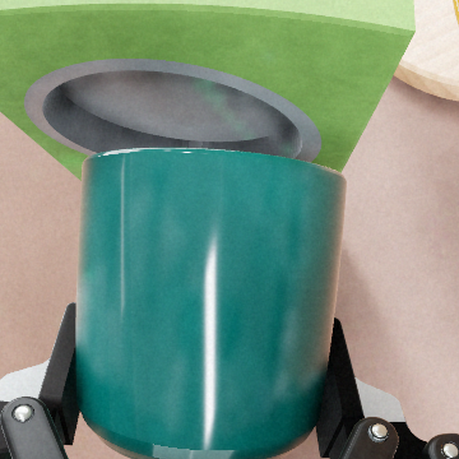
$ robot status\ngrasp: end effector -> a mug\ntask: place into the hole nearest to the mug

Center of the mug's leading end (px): (214, 170)
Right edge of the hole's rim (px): (297, 155)
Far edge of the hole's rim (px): (169, 171)
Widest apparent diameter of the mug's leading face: 265 px
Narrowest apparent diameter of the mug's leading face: 35 px
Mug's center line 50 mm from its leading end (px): (202, 348)
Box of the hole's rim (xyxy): [43, 70, 301, 174]
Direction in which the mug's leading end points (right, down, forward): [0.07, -0.99, -0.10]
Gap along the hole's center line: 11.3 mm
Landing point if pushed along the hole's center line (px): (220, 133)
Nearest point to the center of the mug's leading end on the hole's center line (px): (164, 169)
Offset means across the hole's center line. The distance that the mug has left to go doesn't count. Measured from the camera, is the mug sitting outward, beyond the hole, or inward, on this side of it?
Inward
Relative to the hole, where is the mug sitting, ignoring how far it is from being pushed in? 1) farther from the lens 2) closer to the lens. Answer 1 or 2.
2
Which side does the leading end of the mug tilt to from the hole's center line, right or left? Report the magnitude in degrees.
Left, 5°
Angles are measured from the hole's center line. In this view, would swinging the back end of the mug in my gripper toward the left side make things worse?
No
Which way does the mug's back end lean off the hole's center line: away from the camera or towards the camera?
Away
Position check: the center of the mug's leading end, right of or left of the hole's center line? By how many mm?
Right, 14.0 mm
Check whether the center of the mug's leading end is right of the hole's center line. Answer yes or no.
Yes
